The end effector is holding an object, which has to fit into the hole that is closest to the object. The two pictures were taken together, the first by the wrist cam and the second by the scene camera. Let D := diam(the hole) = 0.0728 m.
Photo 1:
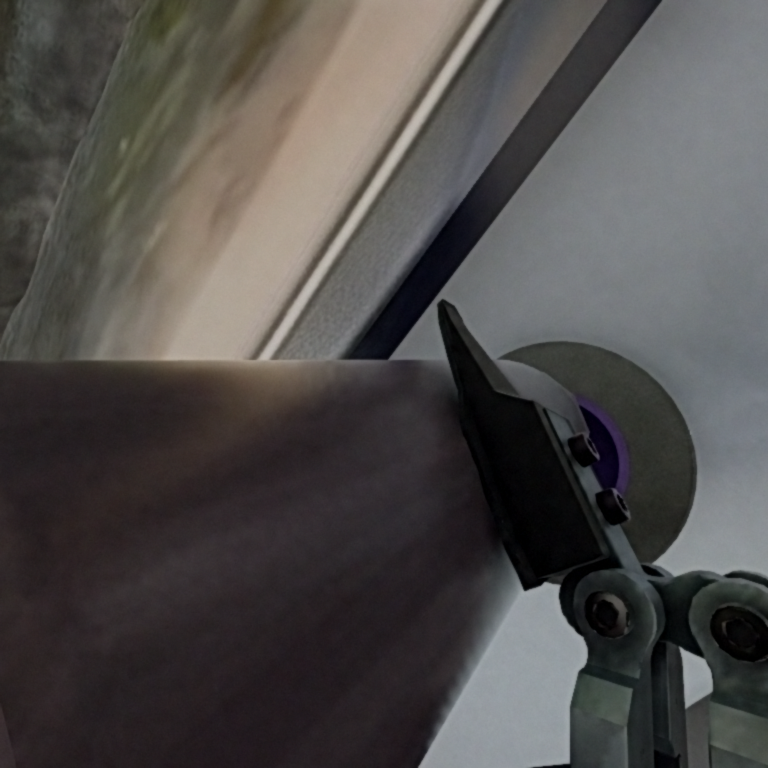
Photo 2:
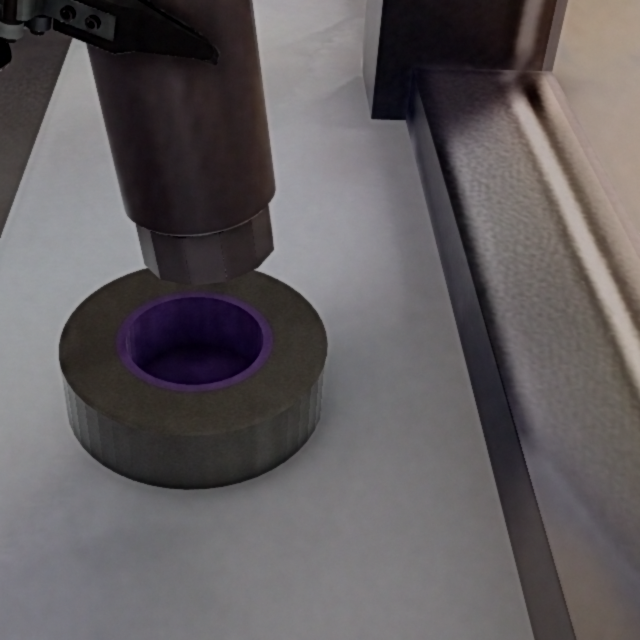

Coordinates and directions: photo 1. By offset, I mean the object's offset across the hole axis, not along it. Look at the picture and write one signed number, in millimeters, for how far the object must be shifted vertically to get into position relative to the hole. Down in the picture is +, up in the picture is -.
+15.2 mm
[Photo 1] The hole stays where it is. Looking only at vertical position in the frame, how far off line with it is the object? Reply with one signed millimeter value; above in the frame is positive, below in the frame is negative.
+15.2 mm
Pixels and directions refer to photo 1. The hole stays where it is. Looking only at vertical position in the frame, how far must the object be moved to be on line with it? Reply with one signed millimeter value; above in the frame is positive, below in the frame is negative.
-15.2 mm
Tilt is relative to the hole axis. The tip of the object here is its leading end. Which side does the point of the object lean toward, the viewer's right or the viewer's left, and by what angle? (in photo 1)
The viewer's left, 3.1°
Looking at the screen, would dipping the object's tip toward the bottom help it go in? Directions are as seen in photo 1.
Yes
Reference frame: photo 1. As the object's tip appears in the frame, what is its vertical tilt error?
Tip tilted up
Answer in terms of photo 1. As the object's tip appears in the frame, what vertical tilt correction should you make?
Tip tilted down
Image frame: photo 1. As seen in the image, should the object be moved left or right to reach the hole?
Left
